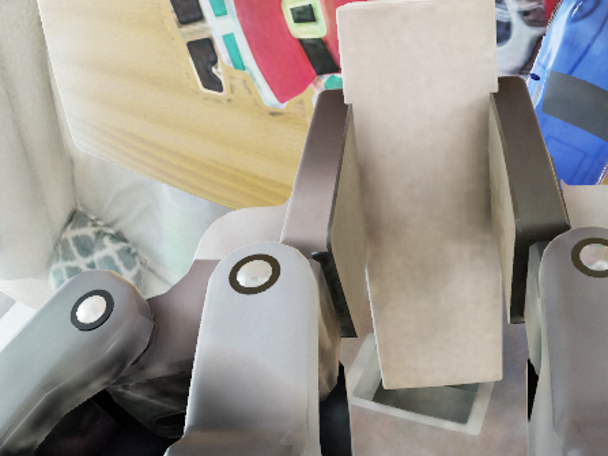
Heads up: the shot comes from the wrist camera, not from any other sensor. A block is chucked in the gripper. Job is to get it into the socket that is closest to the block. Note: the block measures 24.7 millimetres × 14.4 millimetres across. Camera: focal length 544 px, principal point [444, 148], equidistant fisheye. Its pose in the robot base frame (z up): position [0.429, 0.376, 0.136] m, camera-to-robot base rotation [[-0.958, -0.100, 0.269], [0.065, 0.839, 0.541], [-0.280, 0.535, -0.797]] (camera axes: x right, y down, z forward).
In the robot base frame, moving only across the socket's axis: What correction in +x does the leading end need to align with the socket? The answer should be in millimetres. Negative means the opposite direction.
5.7
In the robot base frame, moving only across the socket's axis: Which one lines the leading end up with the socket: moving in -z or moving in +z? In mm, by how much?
+z, 0.4 mm
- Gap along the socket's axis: 8.6 mm
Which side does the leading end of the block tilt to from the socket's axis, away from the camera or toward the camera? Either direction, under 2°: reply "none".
Toward
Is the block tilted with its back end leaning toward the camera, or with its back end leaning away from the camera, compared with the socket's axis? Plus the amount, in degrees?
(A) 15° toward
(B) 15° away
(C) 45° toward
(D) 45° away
B
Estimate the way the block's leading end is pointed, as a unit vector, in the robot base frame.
[-0.06, 0.97, 0.24]
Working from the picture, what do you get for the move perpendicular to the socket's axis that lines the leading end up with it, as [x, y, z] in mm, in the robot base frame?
[5.7, -0.1, 0.4]
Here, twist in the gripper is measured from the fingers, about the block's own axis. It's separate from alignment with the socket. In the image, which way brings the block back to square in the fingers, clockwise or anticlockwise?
clockwise
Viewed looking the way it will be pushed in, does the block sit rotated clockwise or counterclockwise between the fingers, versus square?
counterclockwise
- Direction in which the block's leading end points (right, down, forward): [0.05, 0.95, 0.32]
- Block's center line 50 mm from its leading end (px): [425, 145]
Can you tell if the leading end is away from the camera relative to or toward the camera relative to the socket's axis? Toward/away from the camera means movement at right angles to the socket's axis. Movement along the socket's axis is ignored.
Toward
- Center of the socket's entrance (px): [419, 381]
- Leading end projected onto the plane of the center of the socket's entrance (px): [443, 385]
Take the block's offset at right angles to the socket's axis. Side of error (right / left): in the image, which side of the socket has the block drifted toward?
Right
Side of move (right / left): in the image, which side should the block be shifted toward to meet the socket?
Left
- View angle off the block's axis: 49°
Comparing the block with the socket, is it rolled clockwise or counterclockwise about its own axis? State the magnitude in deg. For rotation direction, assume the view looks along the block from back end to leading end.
Counterclockwise, 21°
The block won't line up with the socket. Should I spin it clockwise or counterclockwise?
Spin it 21° clockwise.
